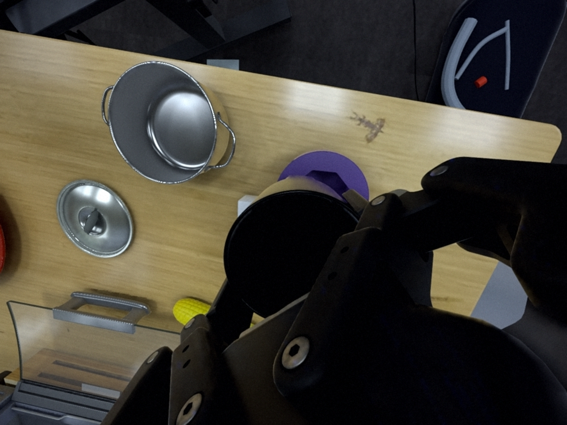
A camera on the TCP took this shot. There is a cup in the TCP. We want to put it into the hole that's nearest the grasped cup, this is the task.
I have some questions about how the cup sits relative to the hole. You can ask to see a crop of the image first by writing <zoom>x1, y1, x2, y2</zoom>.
<zoom>210, 150, 400, 340</zoom>
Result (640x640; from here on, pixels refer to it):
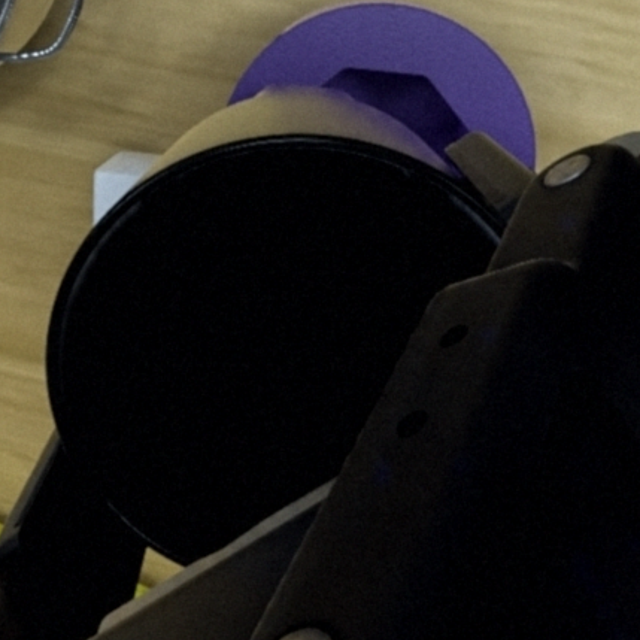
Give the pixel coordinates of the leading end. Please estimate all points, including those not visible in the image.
(298, 169)
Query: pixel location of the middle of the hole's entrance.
(372, 165)
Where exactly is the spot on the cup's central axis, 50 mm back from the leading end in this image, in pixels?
(298, 221)
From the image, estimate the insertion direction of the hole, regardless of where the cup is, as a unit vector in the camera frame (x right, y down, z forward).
[0.13, -0.29, 0.95]
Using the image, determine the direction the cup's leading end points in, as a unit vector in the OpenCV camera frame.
[0.06, -0.30, 0.95]
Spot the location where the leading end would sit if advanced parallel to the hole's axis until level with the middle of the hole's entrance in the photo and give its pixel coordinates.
(302, 154)
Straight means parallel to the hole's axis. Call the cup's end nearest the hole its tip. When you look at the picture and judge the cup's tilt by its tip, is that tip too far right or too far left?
The tip is too far left.
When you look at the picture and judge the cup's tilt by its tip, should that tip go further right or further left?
The tip should go further right.
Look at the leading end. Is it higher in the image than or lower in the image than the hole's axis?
Higher
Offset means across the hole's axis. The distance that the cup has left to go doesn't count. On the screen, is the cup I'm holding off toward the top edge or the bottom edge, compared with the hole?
top
